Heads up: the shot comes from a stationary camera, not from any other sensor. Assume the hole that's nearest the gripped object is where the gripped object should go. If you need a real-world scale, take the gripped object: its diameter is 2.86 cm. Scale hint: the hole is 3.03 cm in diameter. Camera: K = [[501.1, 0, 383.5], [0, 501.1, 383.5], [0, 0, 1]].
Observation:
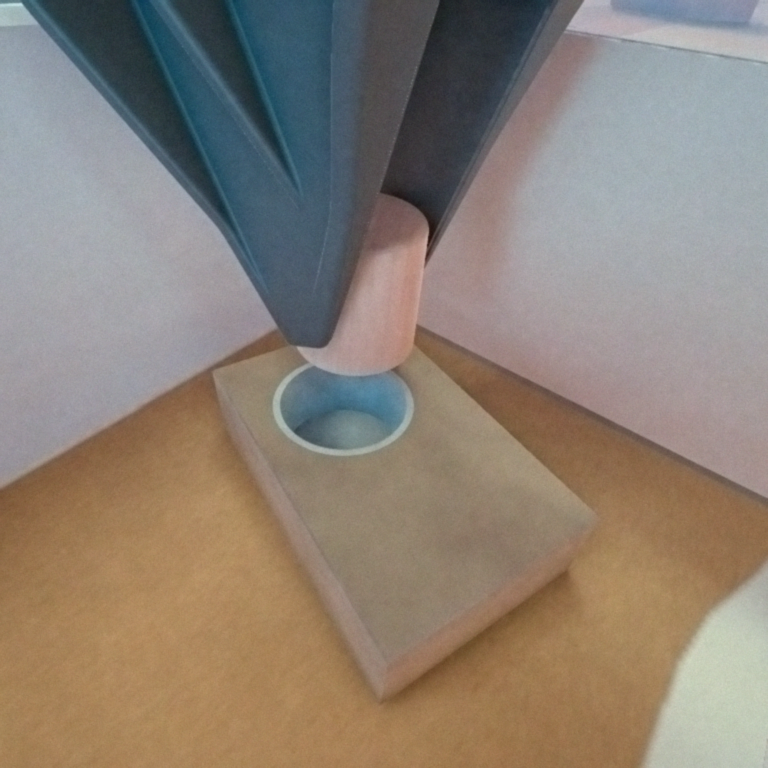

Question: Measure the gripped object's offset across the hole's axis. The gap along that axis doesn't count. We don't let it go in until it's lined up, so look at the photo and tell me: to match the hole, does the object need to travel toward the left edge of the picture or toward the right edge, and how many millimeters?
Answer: Toward the left edge, 2 mm
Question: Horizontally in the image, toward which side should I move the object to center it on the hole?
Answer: The left.
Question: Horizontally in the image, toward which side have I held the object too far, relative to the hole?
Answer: The right.
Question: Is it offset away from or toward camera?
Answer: Away
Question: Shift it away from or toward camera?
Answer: Toward
